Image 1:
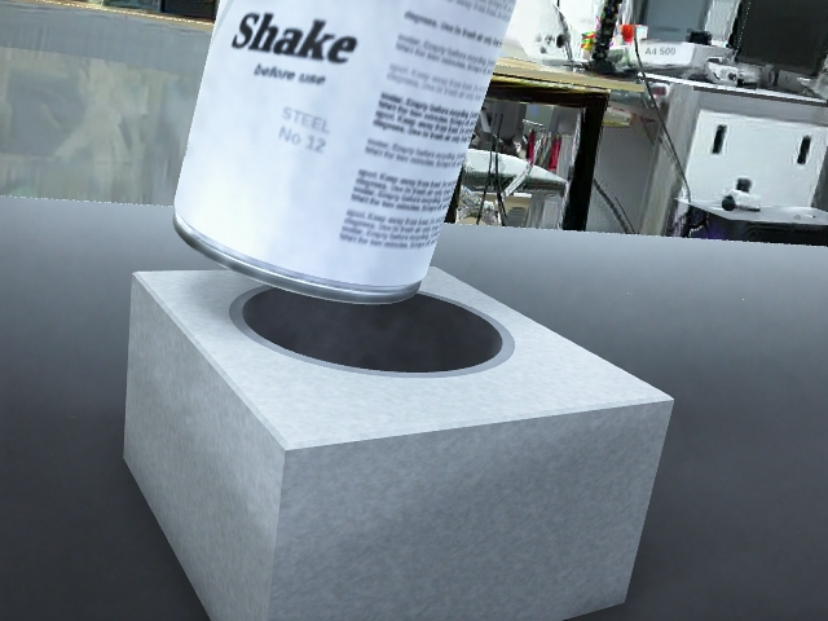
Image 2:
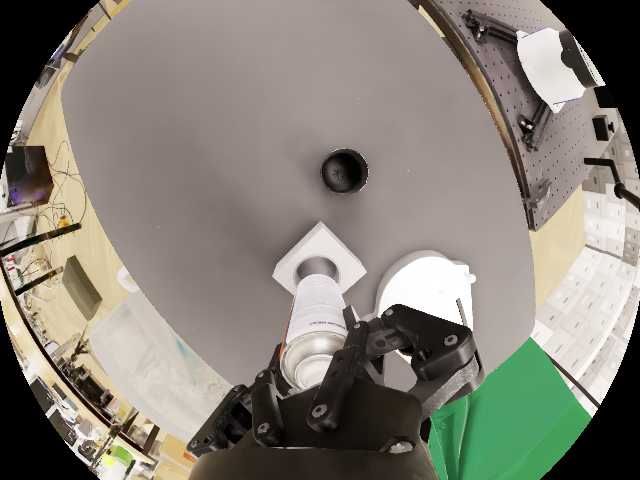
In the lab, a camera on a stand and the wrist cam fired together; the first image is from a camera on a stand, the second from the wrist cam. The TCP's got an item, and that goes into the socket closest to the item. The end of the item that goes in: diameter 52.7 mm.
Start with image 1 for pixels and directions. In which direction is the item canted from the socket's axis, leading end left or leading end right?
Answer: left
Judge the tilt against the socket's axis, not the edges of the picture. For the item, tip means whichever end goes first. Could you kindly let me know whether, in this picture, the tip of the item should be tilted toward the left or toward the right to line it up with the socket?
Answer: The tip should be tilted toward the right.
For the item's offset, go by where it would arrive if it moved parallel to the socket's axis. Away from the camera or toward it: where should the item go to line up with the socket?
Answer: Toward it
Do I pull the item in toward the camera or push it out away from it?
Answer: Pull it in toward the camera, 4.9 mm.
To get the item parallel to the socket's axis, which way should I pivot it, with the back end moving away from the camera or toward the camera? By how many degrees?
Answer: away, 2°
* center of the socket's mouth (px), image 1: (373, 321)
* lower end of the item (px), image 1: (298, 252)
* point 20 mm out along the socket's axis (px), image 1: (386, 227)
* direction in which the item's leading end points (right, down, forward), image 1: [-0.30, 0.90, 0.31]
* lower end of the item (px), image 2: (317, 294)
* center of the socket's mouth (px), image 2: (317, 277)
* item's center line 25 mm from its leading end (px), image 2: (318, 301)
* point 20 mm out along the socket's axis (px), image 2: (317, 284)
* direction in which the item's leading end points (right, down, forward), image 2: [-0.02, -0.09, 1.00]
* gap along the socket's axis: 11.5 mm
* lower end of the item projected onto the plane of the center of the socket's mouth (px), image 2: (317, 290)
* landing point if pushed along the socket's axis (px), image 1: (293, 305)
